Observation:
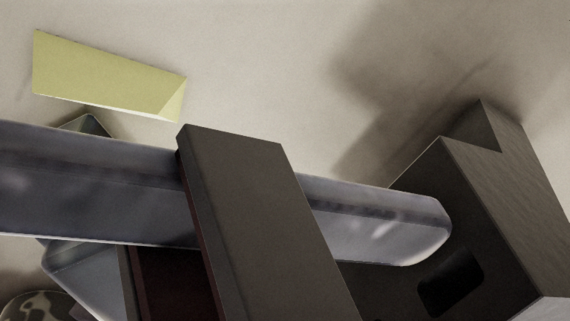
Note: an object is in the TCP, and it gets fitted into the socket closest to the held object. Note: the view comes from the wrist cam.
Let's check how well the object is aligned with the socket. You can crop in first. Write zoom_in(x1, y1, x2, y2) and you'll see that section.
zoom_in(270, 31, 560, 321)
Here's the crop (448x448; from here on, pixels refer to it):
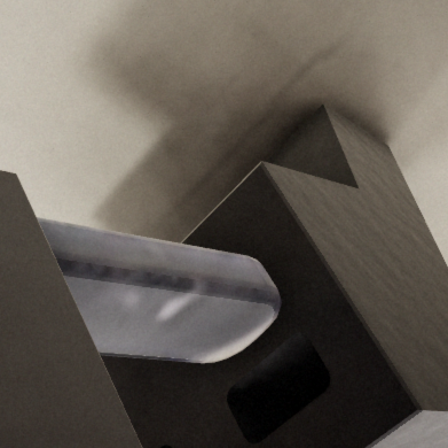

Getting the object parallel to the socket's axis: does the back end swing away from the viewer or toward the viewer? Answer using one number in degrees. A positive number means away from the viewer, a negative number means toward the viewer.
-1

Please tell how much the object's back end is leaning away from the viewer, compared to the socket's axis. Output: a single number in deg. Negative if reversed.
1

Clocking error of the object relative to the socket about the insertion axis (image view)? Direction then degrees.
CCW 2 deg

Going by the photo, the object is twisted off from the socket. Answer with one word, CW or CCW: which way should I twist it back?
CW

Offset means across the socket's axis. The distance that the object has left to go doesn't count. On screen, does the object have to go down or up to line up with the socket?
Down

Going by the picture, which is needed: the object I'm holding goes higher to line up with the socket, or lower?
lower

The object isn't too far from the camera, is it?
Yes, it is.

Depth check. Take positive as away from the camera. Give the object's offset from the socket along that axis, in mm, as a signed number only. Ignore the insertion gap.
+1.0

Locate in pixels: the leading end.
[252, 313]

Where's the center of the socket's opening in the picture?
[276, 389]

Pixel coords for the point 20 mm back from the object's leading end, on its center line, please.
[164, 302]

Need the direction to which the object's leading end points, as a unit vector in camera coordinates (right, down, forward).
[0.78, 0.15, 0.60]

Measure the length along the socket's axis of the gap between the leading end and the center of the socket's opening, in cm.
0.61

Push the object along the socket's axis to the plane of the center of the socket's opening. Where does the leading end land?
[275, 316]

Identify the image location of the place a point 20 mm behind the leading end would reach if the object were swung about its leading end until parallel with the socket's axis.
[165, 301]
